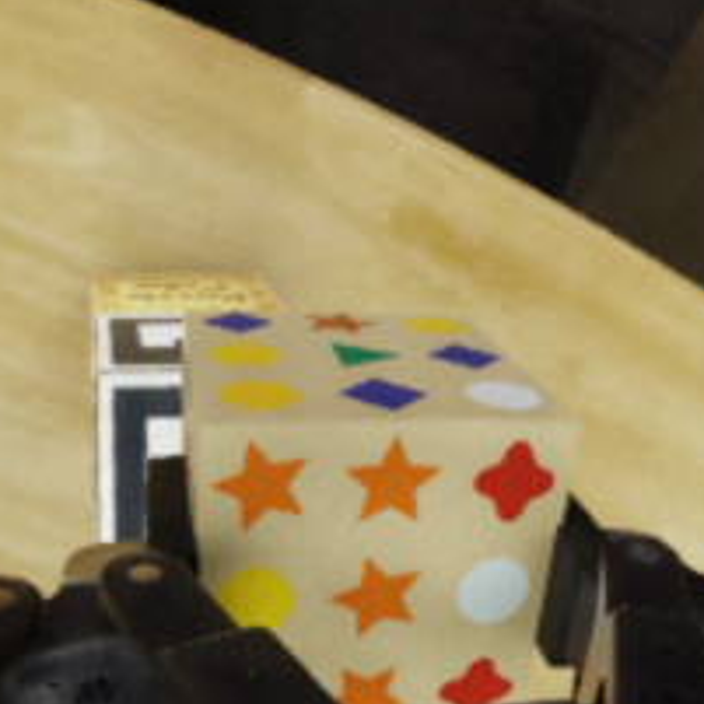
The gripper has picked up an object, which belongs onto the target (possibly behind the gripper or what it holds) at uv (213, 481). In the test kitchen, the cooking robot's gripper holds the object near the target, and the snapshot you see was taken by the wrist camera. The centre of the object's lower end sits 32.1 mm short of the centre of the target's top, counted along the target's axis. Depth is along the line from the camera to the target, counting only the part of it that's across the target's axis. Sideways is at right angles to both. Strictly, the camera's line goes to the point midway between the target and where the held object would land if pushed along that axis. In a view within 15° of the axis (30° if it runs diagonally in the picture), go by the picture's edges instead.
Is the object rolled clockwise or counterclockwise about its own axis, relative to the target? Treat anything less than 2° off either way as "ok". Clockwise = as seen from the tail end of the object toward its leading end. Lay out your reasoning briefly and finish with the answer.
Across its leading end, its midline runs from (181, 447) to (454, 447)
Matched to the target, that would run from (181, 447) to (454, 447)
So it's rolled about 0°
Answer: ok
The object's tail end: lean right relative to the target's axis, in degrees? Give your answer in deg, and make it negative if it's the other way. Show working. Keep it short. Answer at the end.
Leading end at (321, 447)
50 mm back along its center line: (369, 573)
If it were straight, that would be at (391, 563)
The difference has a component of 24.1 px left
At about 6.4 px/mm, that's 24.1 / 6.4 = 3.8 mm
Its tail end leans asin(3.8 / 50) = 4° that way, so its leading end points right
Answer: -4
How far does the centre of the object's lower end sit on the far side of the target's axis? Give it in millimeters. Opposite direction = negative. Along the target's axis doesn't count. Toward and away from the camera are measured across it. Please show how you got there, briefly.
Leading end at (321, 447), target at (213, 481)
Gap along the axis ≈ 32.1 mm
Pushed straight on, it lands at (290, 398)
Its miss has a component of 44.4 px toward the camera
Scale that way ≈ 3.91 px/mm
Offset = 44.4 / 3.91 = 11.4 mm
Answer: -11.4
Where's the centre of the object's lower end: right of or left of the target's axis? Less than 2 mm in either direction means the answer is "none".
right
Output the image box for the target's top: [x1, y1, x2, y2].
[94, 367, 334, 586]
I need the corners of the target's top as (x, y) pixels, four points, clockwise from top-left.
(94, 370), (334, 367), (318, 578), (98, 586)
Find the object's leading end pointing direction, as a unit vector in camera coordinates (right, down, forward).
[0.02, -0.35, 0.94]
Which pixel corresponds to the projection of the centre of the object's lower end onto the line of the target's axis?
(232, 541)
